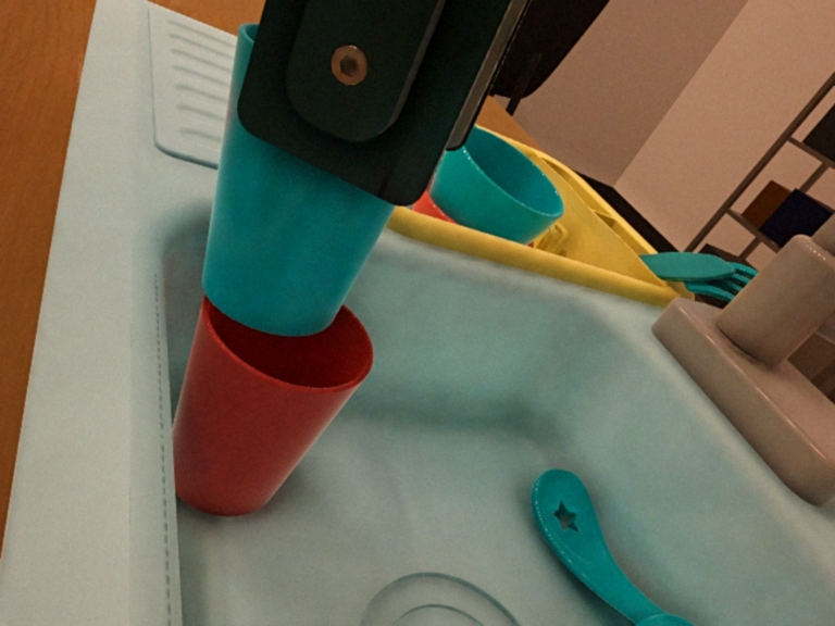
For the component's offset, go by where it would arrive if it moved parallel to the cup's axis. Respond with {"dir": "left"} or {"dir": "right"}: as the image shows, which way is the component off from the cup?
{"dir": "left"}
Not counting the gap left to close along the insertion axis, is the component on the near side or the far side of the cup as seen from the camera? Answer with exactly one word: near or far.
far
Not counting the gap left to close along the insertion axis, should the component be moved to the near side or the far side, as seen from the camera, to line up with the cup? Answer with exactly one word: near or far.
near
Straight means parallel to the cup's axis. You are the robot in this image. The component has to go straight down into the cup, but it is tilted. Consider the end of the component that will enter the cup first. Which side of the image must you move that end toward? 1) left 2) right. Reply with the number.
1
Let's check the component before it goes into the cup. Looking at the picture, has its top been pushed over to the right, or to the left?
Left
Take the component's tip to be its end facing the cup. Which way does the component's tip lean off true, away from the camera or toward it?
Toward
